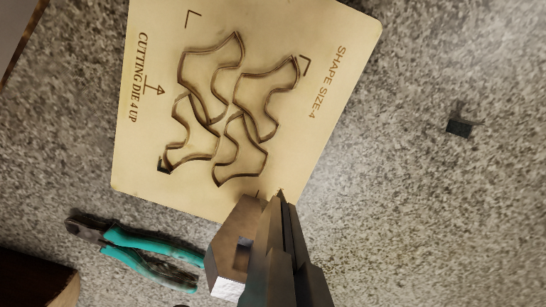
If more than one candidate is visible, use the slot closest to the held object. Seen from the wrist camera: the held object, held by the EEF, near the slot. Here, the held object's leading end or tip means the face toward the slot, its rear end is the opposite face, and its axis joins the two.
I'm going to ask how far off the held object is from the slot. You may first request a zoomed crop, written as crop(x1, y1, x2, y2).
crop(170, 167, 310, 307)
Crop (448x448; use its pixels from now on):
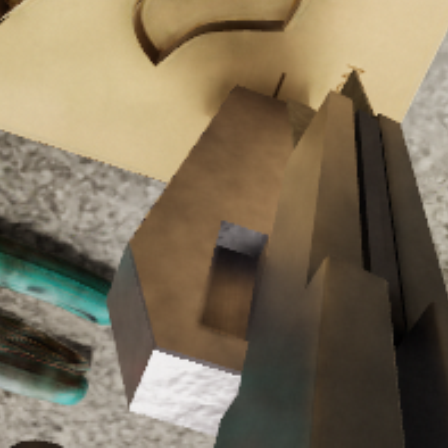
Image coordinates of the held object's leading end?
[313, 140]
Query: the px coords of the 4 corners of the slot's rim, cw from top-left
[221, 219], [269, 235], [252, 342], [195, 325]
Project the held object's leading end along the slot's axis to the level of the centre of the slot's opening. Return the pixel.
[246, 283]
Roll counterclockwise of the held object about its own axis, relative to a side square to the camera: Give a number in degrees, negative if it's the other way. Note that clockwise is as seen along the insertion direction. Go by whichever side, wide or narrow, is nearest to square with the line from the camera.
19
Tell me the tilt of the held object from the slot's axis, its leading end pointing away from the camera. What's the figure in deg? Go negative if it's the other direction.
-12
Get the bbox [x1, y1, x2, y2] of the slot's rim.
[195, 219, 269, 342]
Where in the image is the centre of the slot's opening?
[235, 275]
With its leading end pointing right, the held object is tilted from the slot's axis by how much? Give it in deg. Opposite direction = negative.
-5
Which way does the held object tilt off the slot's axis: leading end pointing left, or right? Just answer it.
left
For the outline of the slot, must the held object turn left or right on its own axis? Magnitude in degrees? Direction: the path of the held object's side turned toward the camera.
left, 5 degrees
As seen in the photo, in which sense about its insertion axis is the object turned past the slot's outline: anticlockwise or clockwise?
anticlockwise
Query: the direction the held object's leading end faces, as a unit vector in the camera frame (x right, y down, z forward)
[-0.49, 0.86, 0.15]
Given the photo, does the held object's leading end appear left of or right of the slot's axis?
right
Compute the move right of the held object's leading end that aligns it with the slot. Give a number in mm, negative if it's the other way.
-3
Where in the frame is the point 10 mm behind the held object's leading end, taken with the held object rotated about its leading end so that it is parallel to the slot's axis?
[333, 97]
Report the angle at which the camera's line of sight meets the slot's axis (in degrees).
44 degrees
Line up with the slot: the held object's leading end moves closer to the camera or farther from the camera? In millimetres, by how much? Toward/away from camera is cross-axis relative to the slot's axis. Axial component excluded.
0 mm
